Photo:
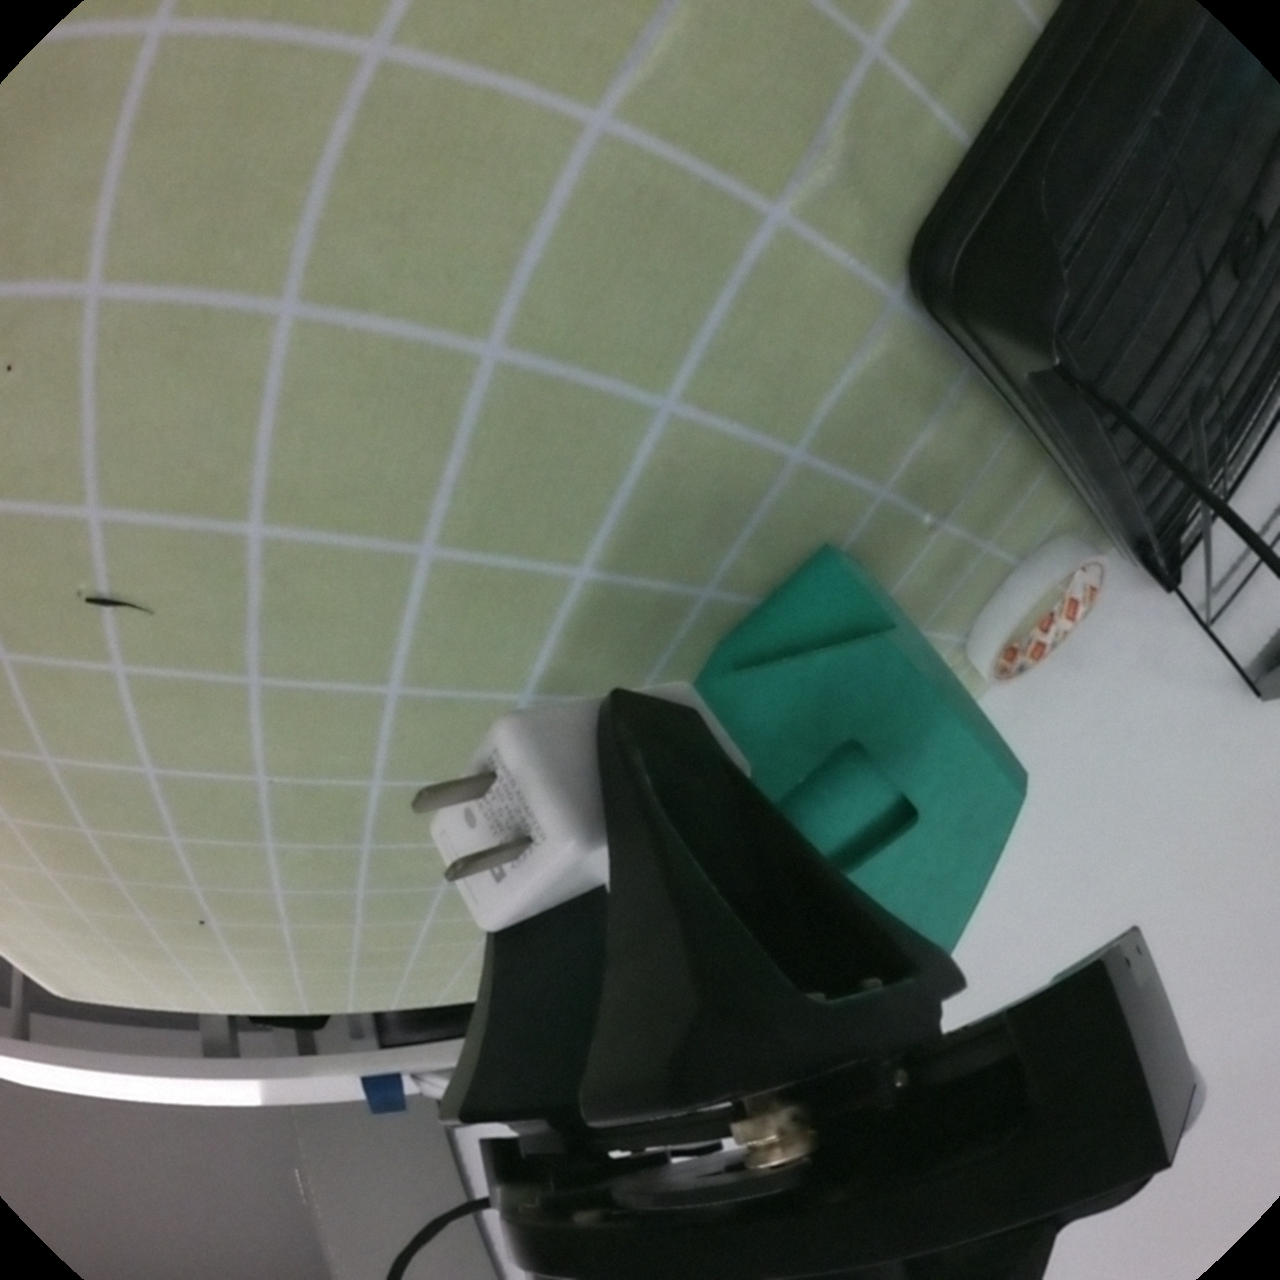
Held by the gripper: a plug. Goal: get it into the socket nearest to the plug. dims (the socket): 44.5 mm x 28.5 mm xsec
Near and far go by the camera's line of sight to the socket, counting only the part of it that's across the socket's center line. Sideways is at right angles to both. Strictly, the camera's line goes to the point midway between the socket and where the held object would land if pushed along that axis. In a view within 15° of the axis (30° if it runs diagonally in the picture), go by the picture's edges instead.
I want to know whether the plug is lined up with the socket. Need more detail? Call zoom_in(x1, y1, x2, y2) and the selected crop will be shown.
zoom_in(310, 240, 1060, 990)
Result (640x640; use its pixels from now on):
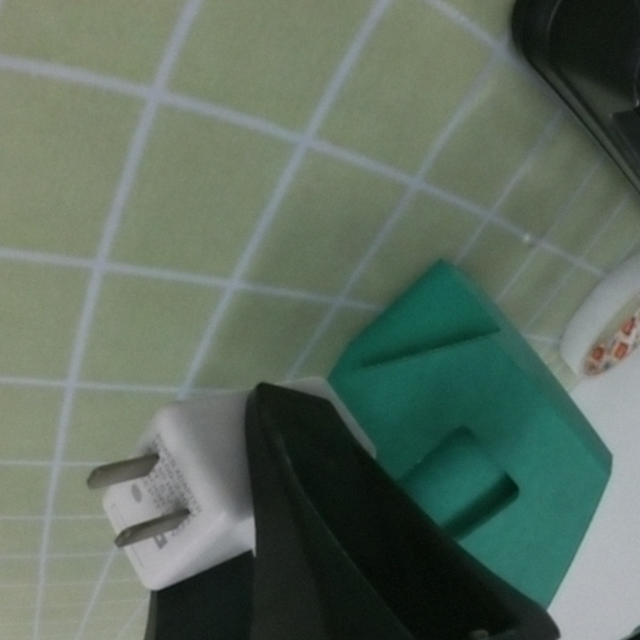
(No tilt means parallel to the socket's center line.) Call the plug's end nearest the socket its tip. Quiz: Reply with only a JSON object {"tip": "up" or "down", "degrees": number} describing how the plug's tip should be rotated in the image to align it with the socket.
{"tip": "up", "degrees": 4}
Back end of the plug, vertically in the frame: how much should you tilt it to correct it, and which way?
4°, down
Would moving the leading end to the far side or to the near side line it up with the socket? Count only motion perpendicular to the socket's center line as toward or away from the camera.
near side
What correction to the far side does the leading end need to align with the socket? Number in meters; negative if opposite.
-0.0118
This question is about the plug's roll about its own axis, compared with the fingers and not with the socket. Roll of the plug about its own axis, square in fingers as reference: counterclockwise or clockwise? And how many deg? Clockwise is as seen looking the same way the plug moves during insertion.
clockwise, 1°
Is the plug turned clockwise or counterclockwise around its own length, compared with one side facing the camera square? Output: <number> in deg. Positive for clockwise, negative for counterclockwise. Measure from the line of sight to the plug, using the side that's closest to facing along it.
-18
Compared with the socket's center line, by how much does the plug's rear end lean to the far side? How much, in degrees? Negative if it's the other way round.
1
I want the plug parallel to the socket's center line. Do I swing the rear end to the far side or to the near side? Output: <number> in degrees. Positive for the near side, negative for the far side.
1
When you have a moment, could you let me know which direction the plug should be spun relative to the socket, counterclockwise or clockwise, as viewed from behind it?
Counterclockwise
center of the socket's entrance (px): (442, 499)
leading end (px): (307, 456)
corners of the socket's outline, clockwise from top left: (369, 503), (462, 420), (524, 493), (421, 567)
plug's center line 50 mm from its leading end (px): (162, 505)
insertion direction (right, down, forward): [0.62, -0.09, 0.78]
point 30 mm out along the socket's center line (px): (400, 541)
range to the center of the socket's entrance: 15.9 cm
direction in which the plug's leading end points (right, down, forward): [0.66, -0.05, 0.75]
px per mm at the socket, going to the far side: 2.8
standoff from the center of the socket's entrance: 0.0276 m
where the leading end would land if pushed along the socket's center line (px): (355, 433)
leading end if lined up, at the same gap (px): (404, 537)
